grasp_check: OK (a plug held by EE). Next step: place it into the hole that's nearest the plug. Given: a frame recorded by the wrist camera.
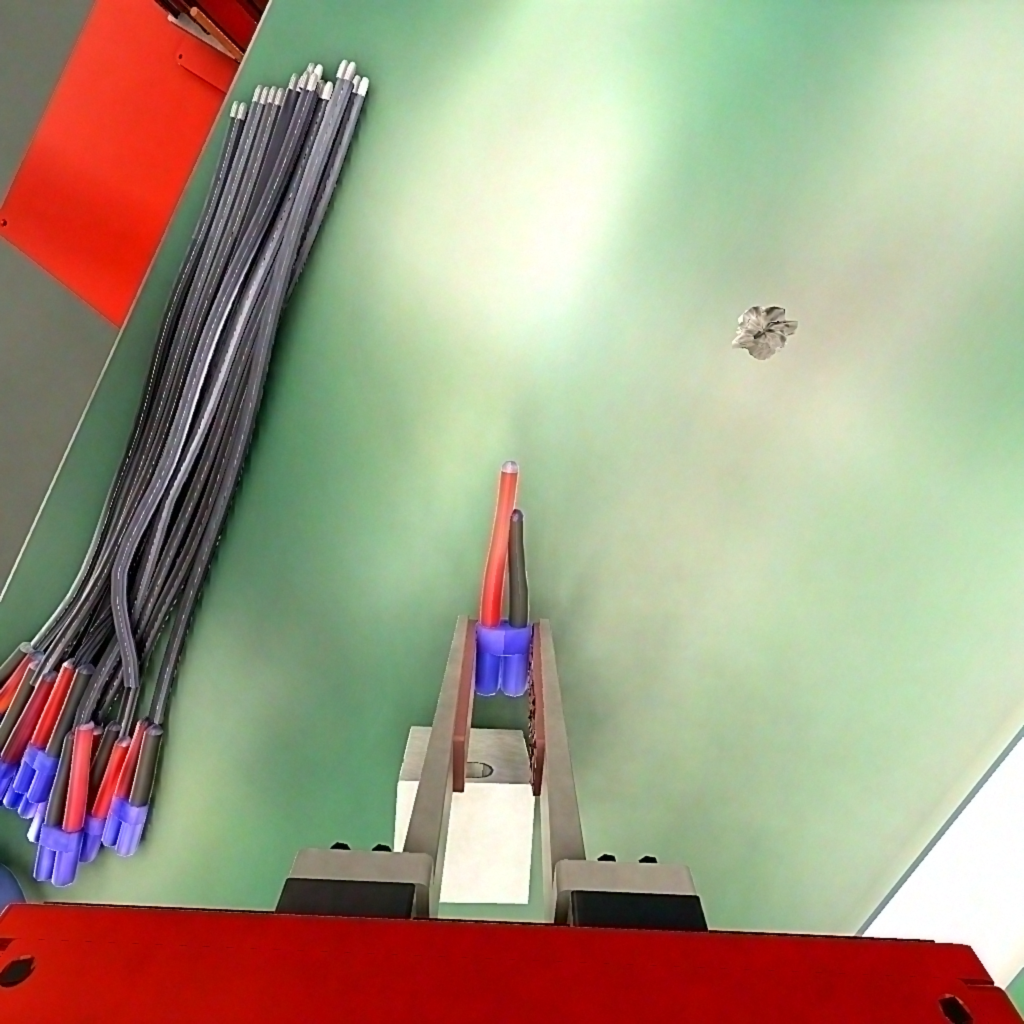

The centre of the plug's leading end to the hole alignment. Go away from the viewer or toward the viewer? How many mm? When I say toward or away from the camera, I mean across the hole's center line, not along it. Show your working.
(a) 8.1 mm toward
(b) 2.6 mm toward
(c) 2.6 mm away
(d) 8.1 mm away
Leading end at (499, 689), hole at (460, 769)
Gap along the axis ≈ 24.0 mm
Pushed straight in, it lands at (495, 760)
Its miss has a component of 10.7 px away from the viewer
Scale that way ≈ 1.32 px/mm
Offset = 10.7 / 1.32 = 8.1 mm
=> a

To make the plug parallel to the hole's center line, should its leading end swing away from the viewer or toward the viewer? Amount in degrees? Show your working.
If it were straight, the plug would be seen about 73° from end-on
It's seen about 57° from end-on
Its tail end leans 73 - 57 = 16° toward the viewer, so its leading end points away from the viewer
=> 16° toward

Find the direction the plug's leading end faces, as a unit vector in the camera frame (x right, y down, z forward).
[-0.06, 0.95, 0.29]

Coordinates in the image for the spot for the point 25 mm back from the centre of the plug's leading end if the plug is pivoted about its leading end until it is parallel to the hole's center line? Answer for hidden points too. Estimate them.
(504, 615)

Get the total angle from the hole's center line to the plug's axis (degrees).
16
